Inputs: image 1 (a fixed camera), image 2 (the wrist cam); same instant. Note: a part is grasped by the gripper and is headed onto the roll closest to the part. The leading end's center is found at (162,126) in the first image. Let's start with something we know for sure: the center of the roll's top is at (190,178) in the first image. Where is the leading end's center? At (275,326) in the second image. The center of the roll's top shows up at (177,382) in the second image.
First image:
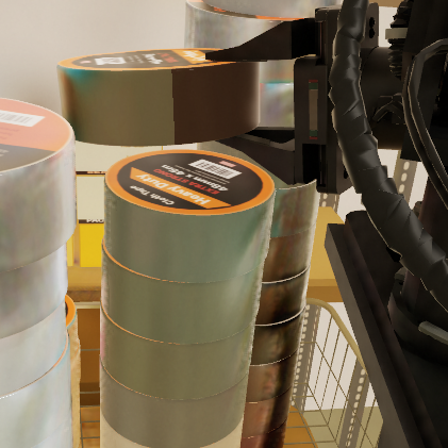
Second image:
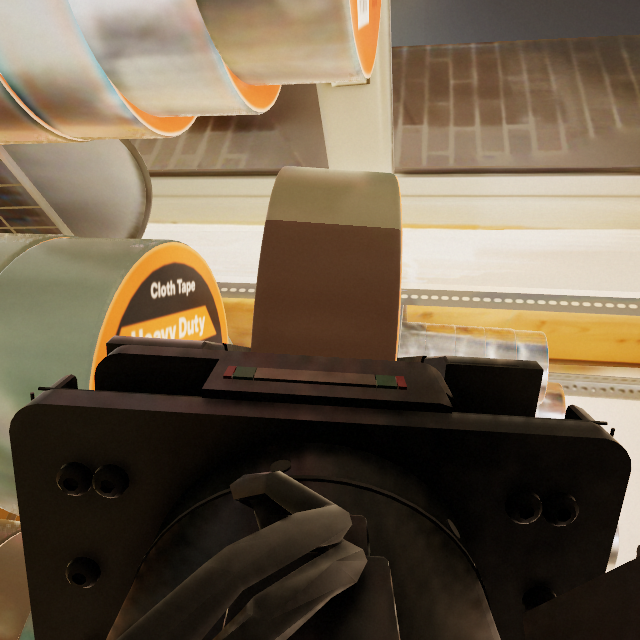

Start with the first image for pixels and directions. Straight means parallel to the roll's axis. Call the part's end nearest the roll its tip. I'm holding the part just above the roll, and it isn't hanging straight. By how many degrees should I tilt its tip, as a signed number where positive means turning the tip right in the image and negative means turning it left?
-6°
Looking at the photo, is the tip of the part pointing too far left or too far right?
It's pointing too far right.
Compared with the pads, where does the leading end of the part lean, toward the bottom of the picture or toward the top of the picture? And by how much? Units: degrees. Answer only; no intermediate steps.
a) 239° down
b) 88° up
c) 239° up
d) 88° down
d
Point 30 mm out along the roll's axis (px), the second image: (241,388)
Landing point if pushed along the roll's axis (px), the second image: (181,321)
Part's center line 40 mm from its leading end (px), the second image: (368,333)
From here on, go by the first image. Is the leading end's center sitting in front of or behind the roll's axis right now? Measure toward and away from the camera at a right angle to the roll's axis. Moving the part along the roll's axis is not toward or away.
In front
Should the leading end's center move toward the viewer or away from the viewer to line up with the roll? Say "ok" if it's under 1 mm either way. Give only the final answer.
Away
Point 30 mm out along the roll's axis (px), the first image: (192,139)
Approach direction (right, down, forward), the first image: [-0.07, 0.85, 0.52]
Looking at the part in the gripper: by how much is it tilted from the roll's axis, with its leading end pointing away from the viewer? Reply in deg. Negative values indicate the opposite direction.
-8
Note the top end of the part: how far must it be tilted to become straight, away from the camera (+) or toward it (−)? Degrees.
-8°
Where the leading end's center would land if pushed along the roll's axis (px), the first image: (160,186)
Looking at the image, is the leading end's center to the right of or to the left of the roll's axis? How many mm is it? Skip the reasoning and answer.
Left, 21.5 mm
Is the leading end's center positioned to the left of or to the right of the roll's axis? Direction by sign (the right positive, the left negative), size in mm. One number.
-21.5
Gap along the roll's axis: 43.5 mm
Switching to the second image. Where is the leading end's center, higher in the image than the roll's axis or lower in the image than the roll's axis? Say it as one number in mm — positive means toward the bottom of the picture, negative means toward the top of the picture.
-27.4
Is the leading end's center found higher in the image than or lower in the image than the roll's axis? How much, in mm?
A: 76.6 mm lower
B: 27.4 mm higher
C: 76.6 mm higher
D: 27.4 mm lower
B
